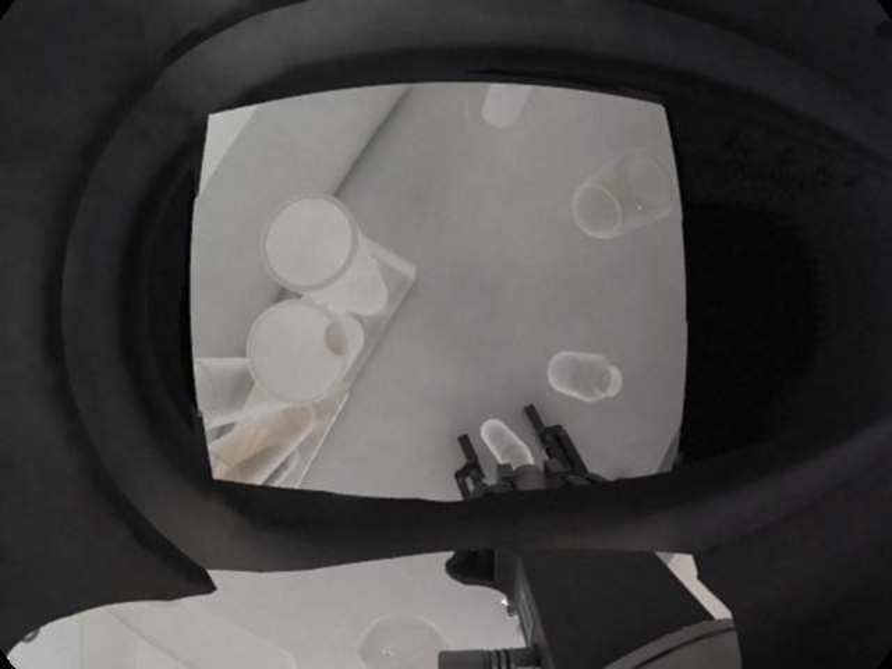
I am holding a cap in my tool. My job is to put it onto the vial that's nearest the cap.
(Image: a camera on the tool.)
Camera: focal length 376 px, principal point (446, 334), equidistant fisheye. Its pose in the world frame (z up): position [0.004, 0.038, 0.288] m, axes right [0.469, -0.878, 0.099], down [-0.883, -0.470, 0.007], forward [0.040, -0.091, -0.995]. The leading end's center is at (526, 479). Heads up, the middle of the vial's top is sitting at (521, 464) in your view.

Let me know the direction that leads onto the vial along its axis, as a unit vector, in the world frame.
[0.00, 0.00, -1.00]
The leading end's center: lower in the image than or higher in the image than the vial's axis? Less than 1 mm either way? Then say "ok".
Lower
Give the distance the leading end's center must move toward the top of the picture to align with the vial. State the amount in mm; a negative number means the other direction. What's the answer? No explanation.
3.5
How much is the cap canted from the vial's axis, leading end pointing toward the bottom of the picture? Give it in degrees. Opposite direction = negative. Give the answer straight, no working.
-3
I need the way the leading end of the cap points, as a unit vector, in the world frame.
[0.09, -0.06, -0.99]
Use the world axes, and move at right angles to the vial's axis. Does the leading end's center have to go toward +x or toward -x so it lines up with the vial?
+x
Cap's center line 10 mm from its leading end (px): (529, 487)
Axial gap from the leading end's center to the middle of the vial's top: 15.7 mm
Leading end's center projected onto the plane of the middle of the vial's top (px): (518, 470)
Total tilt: 6°
